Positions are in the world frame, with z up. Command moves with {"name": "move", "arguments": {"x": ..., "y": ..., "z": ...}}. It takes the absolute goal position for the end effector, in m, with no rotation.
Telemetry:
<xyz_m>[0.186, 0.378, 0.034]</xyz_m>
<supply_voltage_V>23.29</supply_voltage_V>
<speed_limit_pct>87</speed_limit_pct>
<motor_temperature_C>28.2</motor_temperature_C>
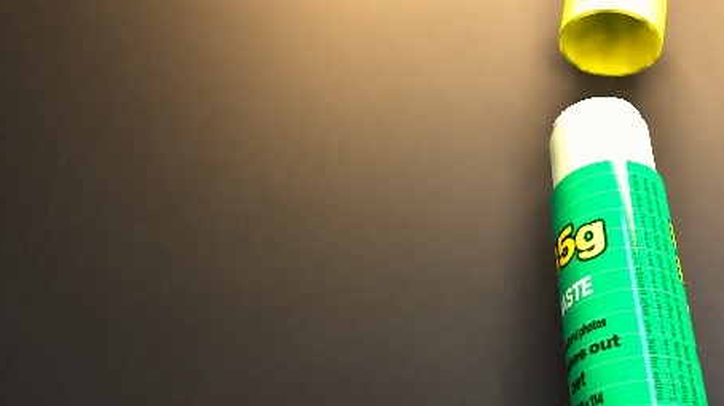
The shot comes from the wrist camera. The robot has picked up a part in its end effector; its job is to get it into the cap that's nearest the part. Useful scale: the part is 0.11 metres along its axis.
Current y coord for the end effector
0.378

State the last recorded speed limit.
87%
